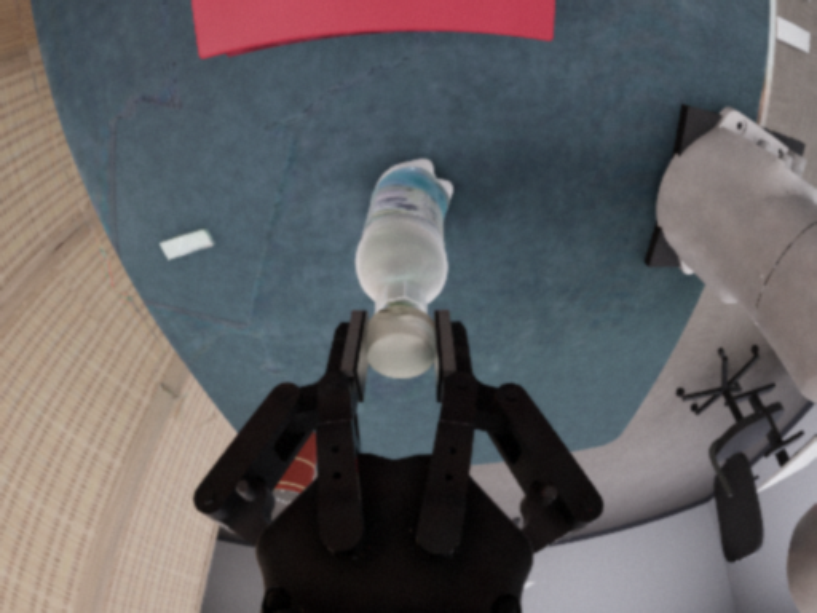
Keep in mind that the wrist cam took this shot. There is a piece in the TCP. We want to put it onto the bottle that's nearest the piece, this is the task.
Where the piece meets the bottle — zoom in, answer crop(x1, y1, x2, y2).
crop(310, 240, 470, 400)
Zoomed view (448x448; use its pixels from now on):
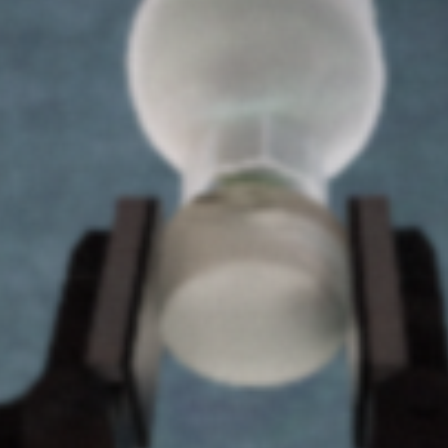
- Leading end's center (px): [255, 253]
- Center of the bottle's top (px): [256, 214]
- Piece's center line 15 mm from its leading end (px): [252, 321]
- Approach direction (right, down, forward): [0.01, -0.66, 0.75]
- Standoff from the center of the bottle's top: 11.8 mm
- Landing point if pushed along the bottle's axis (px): [257, 206]
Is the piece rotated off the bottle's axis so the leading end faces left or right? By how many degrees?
Right, 0.4 deg
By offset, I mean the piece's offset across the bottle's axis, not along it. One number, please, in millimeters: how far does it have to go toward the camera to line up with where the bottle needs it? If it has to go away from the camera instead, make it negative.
-1.9 mm
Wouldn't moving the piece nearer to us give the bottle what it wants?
No
